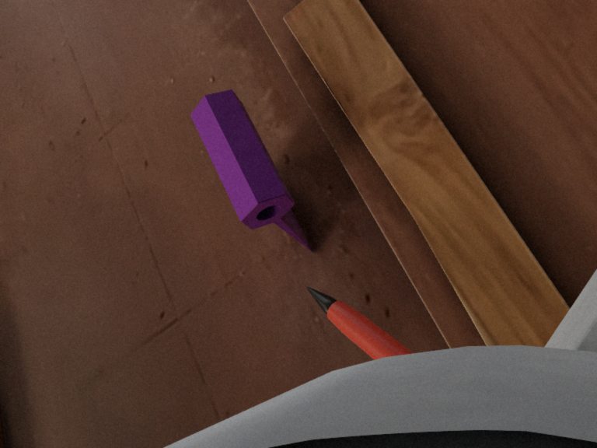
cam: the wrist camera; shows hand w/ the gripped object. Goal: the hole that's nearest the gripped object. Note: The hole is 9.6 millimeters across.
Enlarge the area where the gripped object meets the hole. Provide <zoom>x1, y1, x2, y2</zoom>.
<zoom>210, 150, 450, 390</zoom>
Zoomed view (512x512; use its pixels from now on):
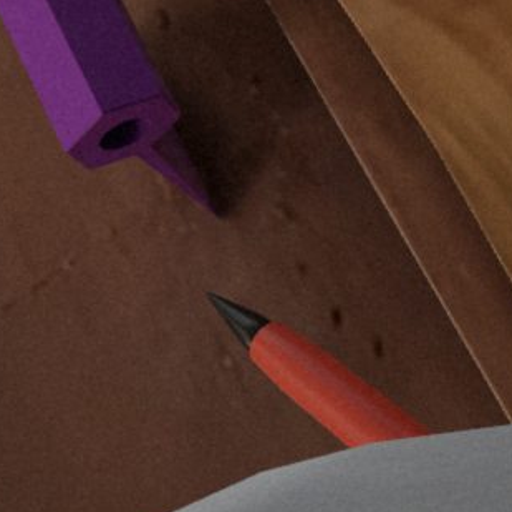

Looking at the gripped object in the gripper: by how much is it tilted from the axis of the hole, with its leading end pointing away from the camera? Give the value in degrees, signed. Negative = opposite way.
+18

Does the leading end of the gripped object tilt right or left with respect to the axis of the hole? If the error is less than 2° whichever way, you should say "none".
left
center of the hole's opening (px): (125, 134)
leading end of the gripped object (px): (207, 293)
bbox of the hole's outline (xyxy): [99, 118, 150, 150]
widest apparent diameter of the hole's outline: 56 px
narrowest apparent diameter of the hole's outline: 23 px
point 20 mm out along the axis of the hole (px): (173, 231)
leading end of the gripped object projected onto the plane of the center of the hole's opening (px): (128, 136)
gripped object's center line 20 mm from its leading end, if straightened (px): (261, 402)
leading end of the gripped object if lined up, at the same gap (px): (203, 292)
